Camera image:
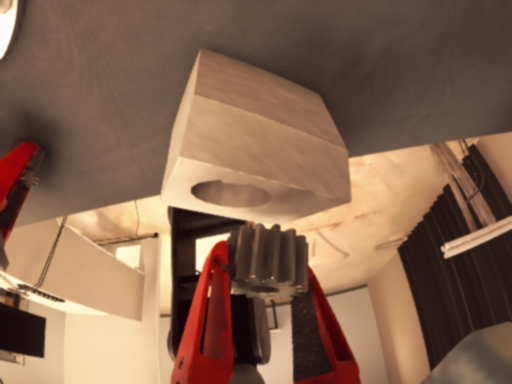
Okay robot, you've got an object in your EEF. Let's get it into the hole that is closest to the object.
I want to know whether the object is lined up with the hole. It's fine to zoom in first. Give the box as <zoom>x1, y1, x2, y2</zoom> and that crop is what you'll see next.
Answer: <zoom>120, 70, 400, 350</zoom>
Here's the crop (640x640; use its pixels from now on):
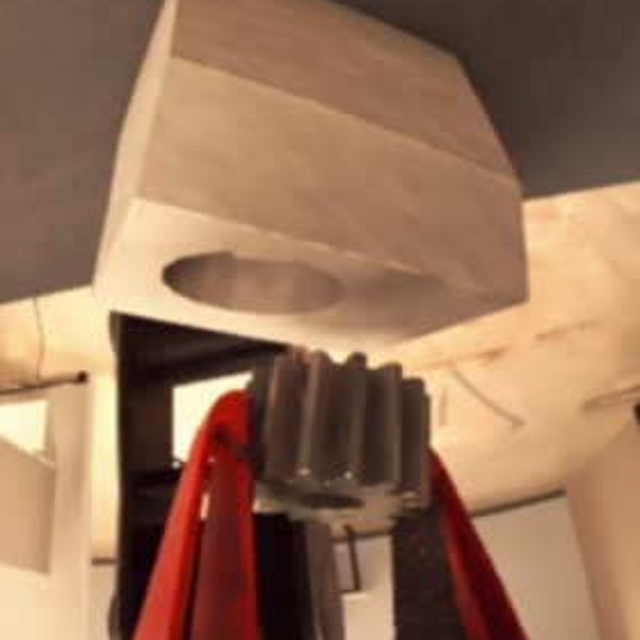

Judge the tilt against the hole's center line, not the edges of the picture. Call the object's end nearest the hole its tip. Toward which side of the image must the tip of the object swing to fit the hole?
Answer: Left

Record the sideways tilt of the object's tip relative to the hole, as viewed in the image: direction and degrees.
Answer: Right, 3°

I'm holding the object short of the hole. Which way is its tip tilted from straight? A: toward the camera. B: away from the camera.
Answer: B

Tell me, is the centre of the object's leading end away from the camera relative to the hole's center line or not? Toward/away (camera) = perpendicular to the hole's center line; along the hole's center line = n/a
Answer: Yes

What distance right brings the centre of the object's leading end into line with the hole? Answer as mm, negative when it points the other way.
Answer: -21.0

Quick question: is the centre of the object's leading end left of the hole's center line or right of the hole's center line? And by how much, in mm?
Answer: Right, 21.0 mm
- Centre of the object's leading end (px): (337, 394)
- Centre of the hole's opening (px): (253, 288)
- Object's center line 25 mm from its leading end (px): (328, 500)
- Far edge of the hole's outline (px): (257, 314)
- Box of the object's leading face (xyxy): [246, 348, 430, 429]
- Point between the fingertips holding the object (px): (321, 447)
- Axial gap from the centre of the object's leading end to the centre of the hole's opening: 22.4 mm
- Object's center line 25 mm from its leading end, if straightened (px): (331, 504)
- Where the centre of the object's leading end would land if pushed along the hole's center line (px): (342, 301)
